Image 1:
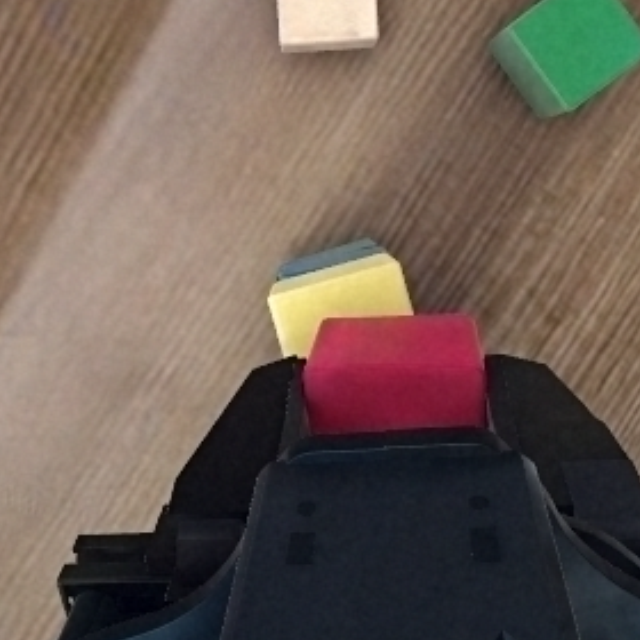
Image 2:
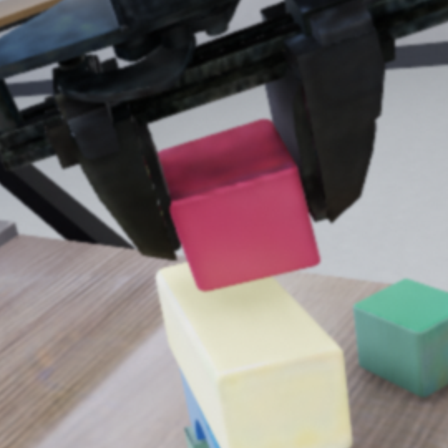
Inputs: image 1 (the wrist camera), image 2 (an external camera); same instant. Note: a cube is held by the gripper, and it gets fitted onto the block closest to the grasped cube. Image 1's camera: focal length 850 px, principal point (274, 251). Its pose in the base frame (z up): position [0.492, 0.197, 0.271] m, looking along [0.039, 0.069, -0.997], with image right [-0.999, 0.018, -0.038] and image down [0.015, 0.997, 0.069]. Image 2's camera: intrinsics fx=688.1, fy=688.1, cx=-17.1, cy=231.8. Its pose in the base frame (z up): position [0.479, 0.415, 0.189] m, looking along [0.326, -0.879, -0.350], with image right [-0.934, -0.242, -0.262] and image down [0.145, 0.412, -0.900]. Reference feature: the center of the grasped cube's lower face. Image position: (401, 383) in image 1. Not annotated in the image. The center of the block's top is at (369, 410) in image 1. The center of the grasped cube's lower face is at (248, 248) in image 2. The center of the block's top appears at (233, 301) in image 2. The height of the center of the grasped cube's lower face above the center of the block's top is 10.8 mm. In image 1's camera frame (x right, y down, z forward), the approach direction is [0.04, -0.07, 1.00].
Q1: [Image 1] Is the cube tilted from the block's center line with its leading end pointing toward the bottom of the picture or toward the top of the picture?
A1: up
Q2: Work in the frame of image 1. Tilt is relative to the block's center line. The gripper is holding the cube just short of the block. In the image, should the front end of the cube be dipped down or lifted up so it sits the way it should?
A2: down
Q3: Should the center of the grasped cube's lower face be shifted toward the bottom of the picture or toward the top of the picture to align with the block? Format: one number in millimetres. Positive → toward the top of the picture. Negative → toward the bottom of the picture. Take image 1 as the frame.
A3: -8.3
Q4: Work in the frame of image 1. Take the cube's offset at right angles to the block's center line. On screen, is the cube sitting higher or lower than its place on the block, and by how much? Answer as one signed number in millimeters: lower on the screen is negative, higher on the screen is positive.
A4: +8.3 mm
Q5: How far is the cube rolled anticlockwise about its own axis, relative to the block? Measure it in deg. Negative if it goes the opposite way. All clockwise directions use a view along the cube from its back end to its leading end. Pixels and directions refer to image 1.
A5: -12
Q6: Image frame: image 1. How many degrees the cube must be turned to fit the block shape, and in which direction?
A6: 12° counterclockwise
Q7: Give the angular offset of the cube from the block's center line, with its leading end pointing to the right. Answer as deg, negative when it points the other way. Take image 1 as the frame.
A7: 6
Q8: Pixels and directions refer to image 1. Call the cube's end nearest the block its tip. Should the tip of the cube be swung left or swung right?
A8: It should be swung left.
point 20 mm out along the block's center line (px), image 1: (377, 436)
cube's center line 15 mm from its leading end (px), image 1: (400, 415)
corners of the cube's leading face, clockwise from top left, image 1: (320, 316), (477, 311), (480, 450), (330, 451)
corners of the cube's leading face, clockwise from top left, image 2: (185, 234), (295, 204), (323, 266), (197, 296)
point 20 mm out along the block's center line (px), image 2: (223, 233)
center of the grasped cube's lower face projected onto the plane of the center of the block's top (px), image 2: (253, 284)
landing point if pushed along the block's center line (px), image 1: (395, 372)
